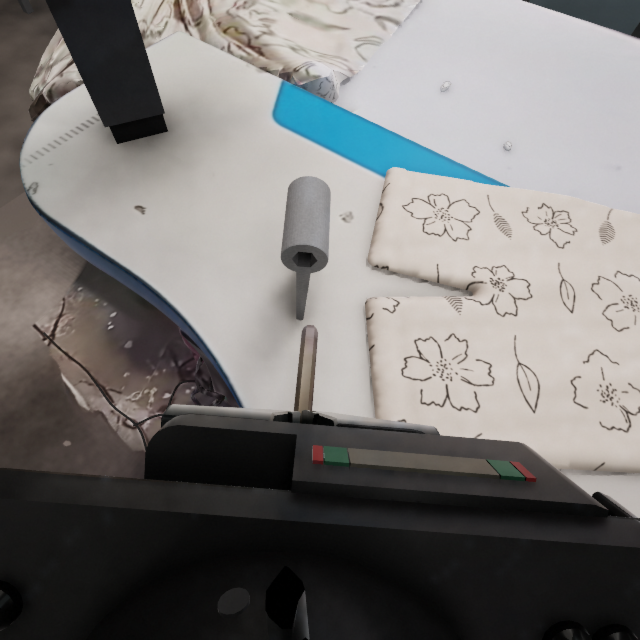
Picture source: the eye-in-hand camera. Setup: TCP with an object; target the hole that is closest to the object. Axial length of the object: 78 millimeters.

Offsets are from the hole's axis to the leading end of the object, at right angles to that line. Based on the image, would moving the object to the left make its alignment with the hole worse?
No

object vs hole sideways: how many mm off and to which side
4.4 mm, right

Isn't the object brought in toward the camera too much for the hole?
No

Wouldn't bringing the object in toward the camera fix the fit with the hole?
Yes

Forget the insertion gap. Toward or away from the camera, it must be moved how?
Toward the camera

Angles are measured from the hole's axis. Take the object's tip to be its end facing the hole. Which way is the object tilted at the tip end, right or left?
Right

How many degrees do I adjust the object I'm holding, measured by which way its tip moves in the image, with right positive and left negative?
-2°
